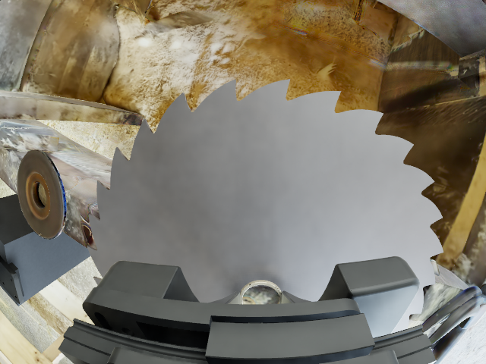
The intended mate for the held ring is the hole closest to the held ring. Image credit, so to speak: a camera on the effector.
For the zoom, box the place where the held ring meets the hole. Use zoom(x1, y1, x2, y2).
zoom(230, 230, 330, 330)
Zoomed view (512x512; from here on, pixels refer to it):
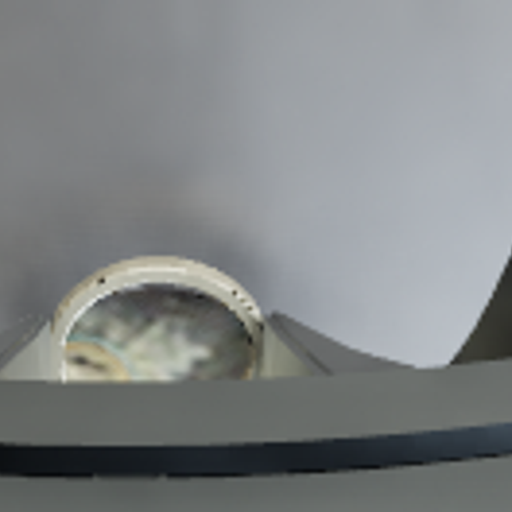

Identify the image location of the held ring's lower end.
(157, 349)

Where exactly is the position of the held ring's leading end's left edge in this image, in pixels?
(46, 344)

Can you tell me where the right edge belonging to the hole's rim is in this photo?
(265, 374)

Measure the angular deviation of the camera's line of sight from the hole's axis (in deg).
39 degrees

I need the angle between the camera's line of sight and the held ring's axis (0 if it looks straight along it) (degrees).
33 degrees

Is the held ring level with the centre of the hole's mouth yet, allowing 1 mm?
no

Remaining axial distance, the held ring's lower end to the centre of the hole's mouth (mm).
5 mm

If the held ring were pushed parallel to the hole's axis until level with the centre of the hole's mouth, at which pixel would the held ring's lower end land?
(158, 328)

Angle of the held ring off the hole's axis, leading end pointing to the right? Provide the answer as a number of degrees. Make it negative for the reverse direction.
-2

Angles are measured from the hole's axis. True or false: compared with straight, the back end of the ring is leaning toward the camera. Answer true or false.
true

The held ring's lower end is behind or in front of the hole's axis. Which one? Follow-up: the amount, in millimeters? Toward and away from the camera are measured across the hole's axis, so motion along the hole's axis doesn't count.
in front, 8 mm

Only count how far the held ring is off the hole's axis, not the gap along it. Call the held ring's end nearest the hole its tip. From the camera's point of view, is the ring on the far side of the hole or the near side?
The near side

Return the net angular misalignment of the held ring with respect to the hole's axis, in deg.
6 degrees
